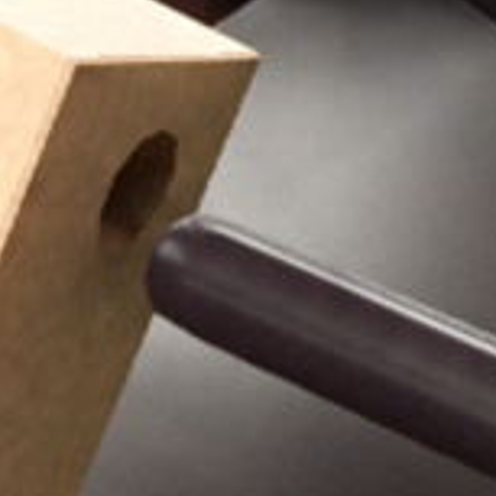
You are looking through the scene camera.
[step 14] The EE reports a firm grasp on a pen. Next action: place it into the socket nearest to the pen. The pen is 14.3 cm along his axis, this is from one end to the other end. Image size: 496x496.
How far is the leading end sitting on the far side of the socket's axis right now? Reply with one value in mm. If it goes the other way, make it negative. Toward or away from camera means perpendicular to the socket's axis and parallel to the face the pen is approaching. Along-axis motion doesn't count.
-0.6
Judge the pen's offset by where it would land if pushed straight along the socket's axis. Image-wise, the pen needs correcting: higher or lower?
Higher
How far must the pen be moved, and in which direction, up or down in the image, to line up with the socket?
3.2 mm up
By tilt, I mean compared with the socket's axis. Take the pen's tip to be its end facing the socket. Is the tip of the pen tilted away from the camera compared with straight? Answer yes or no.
yes
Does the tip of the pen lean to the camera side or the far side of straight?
It leans to the far side, by 9.6°.
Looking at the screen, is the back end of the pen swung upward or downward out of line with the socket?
upward
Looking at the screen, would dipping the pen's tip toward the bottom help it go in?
No
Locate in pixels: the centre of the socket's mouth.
(138, 191)
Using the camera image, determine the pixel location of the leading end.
(174, 261)
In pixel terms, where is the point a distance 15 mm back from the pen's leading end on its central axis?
(342, 338)
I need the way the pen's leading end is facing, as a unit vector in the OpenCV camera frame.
[-0.74, -0.38, 0.55]
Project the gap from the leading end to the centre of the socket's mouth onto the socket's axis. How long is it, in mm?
5.4 mm
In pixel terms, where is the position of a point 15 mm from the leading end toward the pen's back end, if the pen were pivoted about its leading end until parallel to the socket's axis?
(349, 356)
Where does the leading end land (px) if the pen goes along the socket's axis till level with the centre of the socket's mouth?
(114, 229)
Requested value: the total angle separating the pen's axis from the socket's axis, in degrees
10.2°
